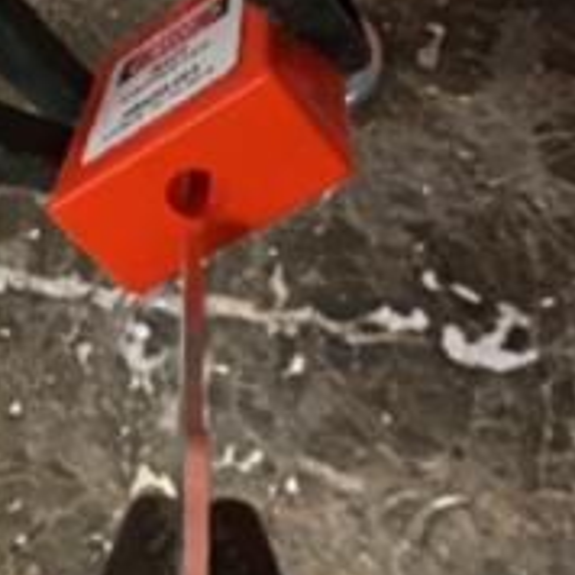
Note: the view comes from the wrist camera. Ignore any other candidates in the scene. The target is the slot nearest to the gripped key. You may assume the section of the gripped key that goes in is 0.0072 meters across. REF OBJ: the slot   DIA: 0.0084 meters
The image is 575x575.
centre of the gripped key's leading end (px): [192, 238]
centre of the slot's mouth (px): [196, 194]
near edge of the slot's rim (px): [199, 168]
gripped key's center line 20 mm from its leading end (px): [190, 356]
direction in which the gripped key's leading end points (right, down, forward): [-0.01, -0.53, 0.85]
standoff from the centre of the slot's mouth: 2.3 mm
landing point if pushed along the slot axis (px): [193, 227]
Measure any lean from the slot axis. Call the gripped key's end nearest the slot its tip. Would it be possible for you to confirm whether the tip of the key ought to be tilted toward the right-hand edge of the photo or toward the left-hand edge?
It ought to be tilted toward the right-hand edge.
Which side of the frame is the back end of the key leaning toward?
Right
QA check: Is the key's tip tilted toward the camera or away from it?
The tip is tilted 3° toward the camera.
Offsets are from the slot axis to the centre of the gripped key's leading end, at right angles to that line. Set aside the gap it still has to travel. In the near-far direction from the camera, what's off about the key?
It's too far from the camera.
